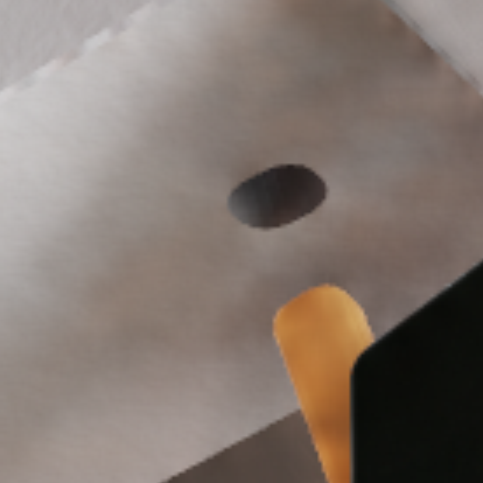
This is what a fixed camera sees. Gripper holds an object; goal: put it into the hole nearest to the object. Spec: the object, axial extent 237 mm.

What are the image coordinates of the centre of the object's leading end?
(314, 310)

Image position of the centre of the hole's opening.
(277, 197)

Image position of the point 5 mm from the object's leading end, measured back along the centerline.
(331, 355)

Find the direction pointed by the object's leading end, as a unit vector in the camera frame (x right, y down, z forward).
[-0.33, -0.77, 0.55]

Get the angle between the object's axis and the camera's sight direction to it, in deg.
52

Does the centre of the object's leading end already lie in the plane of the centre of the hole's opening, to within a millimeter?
No

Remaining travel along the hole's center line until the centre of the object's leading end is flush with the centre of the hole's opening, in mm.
12.0 mm

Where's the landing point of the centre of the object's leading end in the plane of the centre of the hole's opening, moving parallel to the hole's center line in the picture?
(281, 195)

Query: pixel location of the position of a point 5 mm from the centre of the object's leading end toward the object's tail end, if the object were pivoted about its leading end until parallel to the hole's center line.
(328, 360)

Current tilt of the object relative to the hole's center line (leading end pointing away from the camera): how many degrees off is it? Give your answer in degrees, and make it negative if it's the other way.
5

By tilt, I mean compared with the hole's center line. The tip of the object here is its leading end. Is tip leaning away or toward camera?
away

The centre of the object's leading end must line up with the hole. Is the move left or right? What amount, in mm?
0.4 mm left

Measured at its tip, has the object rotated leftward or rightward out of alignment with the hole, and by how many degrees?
Leftward, 4°

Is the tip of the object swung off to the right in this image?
No.

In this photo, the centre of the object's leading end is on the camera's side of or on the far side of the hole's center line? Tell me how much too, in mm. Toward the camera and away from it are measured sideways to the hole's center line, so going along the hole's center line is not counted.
0.1 mm to the camera's side

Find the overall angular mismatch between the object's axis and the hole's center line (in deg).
7
